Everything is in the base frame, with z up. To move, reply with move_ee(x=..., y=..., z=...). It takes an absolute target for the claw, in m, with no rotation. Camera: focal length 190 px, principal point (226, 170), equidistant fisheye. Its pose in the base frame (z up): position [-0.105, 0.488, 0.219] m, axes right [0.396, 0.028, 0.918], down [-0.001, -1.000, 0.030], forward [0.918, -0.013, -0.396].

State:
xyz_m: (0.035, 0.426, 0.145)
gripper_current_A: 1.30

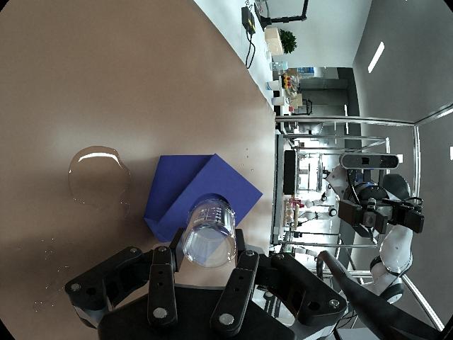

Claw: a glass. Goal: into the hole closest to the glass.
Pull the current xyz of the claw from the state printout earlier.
(0.035, 0.426, 0.145)
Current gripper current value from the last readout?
1.30 A
